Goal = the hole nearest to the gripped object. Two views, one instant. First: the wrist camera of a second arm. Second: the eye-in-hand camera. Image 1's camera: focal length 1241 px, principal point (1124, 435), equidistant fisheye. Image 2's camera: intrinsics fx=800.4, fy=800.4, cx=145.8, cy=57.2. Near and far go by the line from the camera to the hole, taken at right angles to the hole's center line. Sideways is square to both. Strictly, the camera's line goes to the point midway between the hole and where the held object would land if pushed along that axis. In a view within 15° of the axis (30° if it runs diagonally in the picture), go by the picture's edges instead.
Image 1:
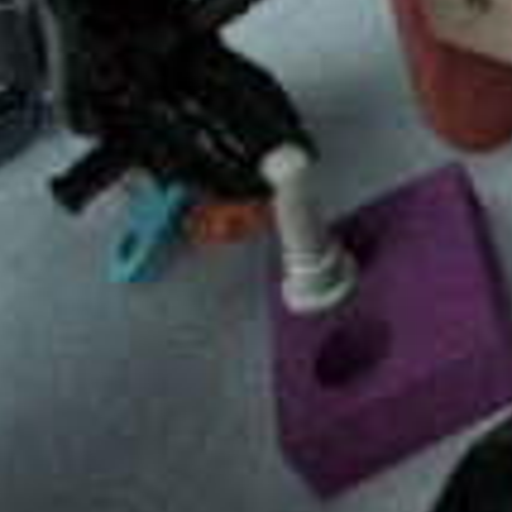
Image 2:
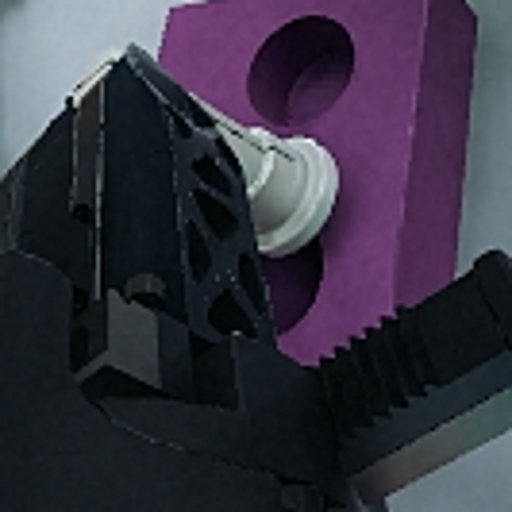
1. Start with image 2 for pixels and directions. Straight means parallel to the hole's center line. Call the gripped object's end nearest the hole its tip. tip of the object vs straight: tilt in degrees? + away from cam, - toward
-16°
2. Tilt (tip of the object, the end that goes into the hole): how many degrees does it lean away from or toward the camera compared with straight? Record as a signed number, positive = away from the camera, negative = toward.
-16°
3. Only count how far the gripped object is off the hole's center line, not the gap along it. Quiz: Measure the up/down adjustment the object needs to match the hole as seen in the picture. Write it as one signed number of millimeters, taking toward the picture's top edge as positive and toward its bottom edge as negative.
-17.1 mm
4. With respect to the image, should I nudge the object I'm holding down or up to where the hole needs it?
down
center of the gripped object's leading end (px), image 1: (322, 288)
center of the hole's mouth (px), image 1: (341, 258)
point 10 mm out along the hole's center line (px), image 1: (329, 238)
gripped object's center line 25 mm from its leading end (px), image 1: (306, 235)
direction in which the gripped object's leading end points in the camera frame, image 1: [-0.24, 0.60, 0.76]
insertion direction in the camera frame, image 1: [0.03, 0.60, 0.80]
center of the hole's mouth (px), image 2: (262, 269)
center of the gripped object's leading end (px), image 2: (294, 201)
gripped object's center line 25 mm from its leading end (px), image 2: (214, 152)
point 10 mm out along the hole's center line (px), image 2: (238, 258)
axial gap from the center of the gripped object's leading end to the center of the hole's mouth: 3.0 mm
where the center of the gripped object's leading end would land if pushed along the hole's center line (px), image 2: (301, 205)
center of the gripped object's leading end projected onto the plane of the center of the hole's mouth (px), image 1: (326, 294)
